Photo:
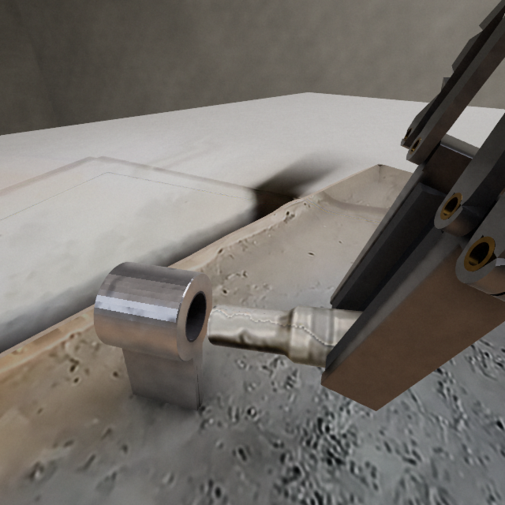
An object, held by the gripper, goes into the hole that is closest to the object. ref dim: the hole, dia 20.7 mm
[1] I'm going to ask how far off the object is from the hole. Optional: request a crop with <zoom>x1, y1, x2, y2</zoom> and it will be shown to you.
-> <zoom>150, 230, 360, 440</zoom>
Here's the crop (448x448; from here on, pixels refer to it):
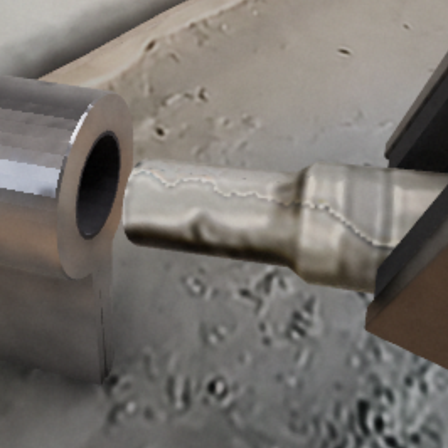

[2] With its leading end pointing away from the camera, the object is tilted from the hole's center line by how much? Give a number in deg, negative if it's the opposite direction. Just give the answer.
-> 5

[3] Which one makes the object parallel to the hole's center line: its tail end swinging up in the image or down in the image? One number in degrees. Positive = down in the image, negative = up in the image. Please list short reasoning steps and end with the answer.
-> Leading end at (139, 200)
50 mm back along its center line: (389, 230)
If it were straight, that would be at (387, 246)
The difference has a component of 15.7 px up in the image
At about 5.47 px/mm, that's 15.7 / 5.47 = 2.9 mm
Its tail end leans asin(2.9 / 50) = 3° that way, so its leading end points down in the image
So: 3
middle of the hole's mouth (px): (99, 184)
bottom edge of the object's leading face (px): (133, 245)
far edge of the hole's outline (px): (116, 187)
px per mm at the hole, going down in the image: 4.9
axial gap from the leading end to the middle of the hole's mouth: 8.7 mm
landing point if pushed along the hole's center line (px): (100, 193)
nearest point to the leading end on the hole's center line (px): (139, 191)
